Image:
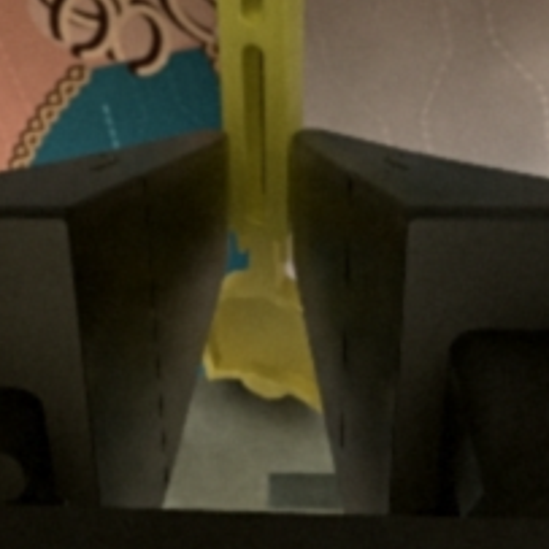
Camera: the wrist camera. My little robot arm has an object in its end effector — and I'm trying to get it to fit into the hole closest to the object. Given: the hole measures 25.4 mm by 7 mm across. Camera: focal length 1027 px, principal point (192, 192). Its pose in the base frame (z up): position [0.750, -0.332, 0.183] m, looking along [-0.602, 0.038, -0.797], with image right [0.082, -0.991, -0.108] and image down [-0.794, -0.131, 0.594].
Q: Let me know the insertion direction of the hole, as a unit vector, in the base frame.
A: [-0.98, -0.21, 0.00]
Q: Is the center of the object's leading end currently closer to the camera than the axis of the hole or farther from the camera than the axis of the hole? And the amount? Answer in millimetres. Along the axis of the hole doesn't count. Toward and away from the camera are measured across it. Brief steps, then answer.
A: Leading end at (268, 388), hole at (348, 491)
Gap along the axis ≈ 8.3 mm
Pushed straight in, it lands at (273, 421)
Its miss has a component of 74.7 px farther from the camera
Scale that way ≈ 4.9 px/mm
Offset = 74.7 / 4.9 = 15.2 mm
Final answer: farther, 15.2 mm
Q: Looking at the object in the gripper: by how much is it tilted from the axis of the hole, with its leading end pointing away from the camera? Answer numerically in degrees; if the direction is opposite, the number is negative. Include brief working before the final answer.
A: If it were straight, the object would be seen about 43° from end-on
It's seen about 42° from end-on
Its rear end leans 43 - 42 = 1° closer to the camera, so its leading end points farther from the camera
Final answer: 1
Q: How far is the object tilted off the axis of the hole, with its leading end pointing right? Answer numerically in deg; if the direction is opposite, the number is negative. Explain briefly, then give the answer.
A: Leading end at (268, 388)
50 mm back along its center line: (265, 136)
If it were straight, that would be at (238, 134)
The difference has a component of 27.0 px right
At about 7.37 px/mm, that's 27.0 / 7.37 = 3.7 mm
Its rear end leans asin(3.7 / 50) = 4° that way, so its leading end points left
Final answer: -4
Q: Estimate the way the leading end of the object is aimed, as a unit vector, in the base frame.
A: [-0.99, -0.14, -0.01]
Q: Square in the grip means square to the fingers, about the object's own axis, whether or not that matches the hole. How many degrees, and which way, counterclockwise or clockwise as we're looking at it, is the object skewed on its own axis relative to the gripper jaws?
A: 20 degrees clockwise
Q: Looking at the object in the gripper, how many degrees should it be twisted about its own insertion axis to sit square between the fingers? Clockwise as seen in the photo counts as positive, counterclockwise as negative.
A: -20°
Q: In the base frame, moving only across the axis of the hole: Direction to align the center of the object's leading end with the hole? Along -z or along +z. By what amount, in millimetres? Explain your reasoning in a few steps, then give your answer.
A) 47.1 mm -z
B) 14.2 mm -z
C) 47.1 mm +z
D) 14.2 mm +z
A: Move right ≈ 11.1 mm, along [0.21, -0.97, -0.09]
Move farther from the camera ≈ -15.2 mm, along [-0.02, 0.09, -1.00]
z: 11.1 × -0.09 + -15.2 × -1.0 = 14.2 mm
Final answer: D
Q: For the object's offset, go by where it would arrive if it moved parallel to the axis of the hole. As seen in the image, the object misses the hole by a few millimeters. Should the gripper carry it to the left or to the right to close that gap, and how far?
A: To the right, 11.1 mm
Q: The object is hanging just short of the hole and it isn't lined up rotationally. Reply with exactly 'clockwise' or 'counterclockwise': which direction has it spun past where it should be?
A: clockwise
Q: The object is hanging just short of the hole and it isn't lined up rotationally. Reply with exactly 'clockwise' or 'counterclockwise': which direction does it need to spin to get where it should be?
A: counterclockwise
